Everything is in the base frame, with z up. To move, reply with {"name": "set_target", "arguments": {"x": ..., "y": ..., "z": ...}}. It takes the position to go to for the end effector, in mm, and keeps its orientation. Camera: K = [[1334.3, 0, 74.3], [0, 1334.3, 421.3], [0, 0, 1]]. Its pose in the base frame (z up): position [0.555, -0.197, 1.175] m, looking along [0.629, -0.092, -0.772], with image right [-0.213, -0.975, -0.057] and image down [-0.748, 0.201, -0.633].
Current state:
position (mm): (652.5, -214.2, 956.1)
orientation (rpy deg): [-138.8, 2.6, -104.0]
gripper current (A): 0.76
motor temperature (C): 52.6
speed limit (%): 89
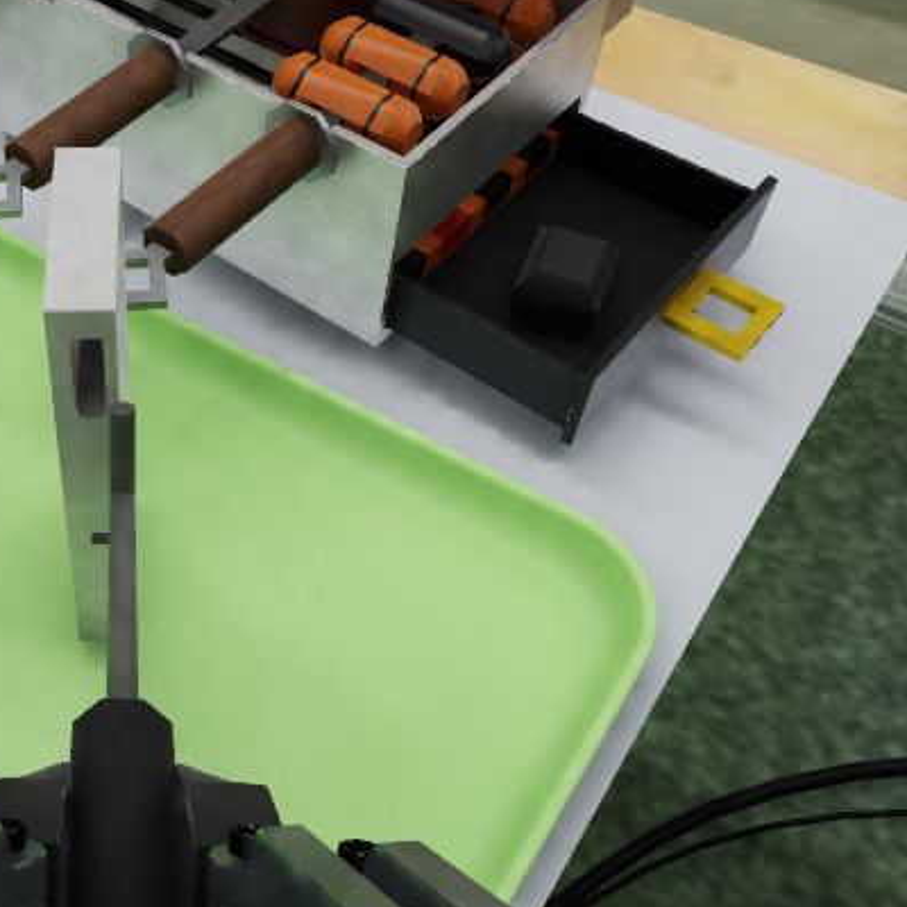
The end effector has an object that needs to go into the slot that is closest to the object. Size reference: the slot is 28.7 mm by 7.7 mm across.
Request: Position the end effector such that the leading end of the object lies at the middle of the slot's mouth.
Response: {"name": "set_target", "arguments": {"x": 668.4, "y": -210.1, "z": 966.1}}
